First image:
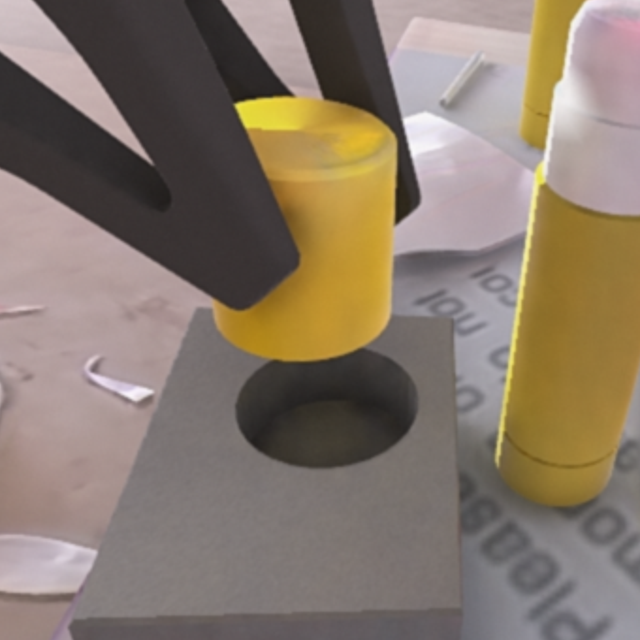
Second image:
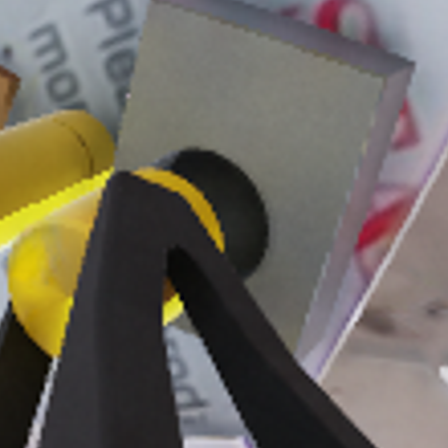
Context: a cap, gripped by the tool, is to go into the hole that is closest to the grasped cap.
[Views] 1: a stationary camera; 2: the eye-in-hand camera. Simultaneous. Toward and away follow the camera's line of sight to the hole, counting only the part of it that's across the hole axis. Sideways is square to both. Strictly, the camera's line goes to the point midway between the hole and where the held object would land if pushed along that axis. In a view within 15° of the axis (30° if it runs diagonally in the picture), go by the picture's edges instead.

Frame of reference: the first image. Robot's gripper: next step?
Move the cap 3.3 mm right and 5.4 mm farther from the camera. Then slide it straight in.
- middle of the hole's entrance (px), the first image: [329, 401]
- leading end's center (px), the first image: [305, 307]
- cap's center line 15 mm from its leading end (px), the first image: [302, 222]
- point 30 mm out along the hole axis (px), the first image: [326, 261]
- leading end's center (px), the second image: [158, 237]
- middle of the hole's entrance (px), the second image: [198, 222]
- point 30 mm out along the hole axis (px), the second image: [126, 268]
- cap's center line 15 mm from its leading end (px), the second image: [115, 266]
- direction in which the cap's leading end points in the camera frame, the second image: [0.45, -0.37, 0.81]
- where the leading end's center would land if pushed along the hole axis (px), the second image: [216, 201]
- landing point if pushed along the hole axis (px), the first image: [310, 424]
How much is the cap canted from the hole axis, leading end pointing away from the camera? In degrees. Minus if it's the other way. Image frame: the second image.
-1
